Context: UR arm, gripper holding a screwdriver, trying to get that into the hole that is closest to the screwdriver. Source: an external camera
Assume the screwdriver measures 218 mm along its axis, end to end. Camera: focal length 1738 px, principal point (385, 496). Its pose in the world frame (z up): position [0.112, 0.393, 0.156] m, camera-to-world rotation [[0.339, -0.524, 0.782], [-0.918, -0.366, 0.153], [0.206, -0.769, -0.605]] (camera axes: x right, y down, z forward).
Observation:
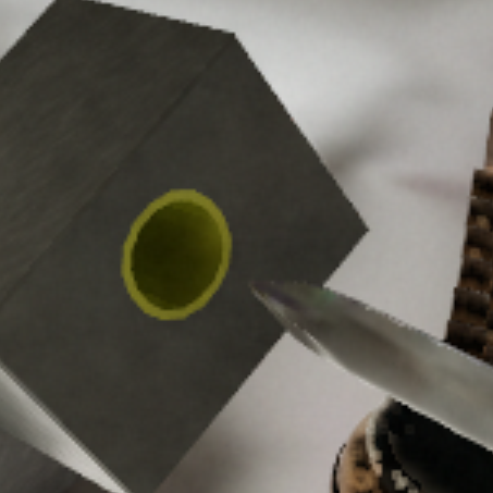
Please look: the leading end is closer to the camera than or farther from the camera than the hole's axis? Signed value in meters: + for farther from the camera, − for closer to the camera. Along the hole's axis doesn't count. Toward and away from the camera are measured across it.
0.0000
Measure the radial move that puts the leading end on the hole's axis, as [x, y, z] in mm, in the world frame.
[0.0, 0.0, 0.0]
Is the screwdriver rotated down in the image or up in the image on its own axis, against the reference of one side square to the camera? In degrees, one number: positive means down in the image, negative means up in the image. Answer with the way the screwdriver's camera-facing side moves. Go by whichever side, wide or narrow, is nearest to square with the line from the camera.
-26.1
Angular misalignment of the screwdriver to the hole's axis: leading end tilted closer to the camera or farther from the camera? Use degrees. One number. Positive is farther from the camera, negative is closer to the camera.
-3.4
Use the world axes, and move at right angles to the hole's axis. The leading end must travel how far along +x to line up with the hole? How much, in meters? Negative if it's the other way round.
0.0000
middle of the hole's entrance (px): (177, 255)
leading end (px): (252, 284)
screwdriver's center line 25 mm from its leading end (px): (463, 393)
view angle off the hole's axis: 38.1°
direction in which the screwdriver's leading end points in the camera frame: [-0.67, -0.40, 0.62]
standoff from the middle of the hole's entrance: 0.0106 m
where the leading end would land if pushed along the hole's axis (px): (178, 255)
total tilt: 5.4°
